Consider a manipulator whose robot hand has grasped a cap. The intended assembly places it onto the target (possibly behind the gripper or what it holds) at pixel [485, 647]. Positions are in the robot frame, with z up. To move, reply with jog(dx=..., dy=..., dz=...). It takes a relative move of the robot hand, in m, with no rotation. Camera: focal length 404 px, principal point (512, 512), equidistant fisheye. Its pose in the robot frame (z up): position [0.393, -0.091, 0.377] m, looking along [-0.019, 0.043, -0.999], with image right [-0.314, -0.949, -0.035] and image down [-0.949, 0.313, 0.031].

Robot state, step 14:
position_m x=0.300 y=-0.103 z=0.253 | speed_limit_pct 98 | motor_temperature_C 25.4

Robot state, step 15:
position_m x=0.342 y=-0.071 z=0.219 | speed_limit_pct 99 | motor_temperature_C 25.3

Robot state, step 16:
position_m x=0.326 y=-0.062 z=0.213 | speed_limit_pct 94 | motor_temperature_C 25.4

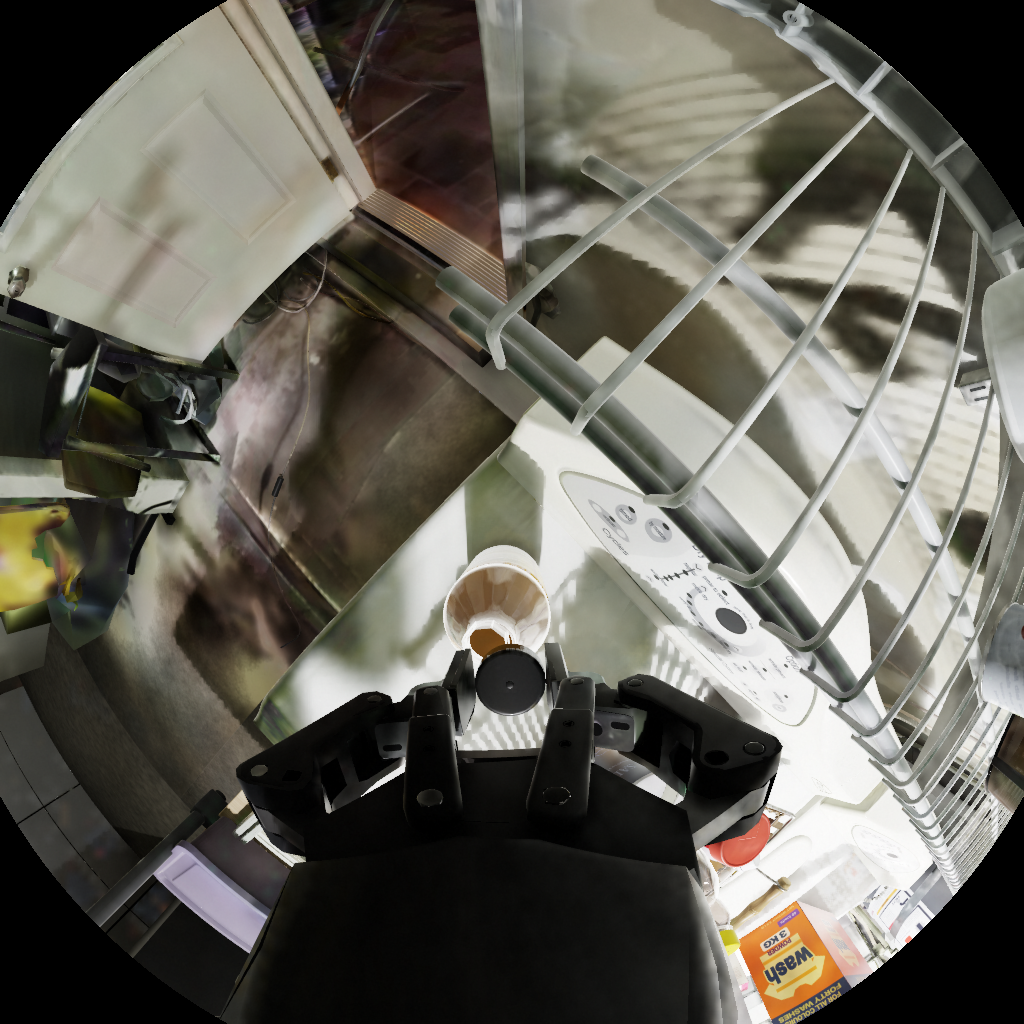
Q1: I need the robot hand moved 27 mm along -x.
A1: jog(dx=-0.027, dy=0.000, dz=0.000)

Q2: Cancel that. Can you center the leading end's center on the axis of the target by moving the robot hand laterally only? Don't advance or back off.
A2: jog(dx=0.007, dy=0.012, dz=0.000)
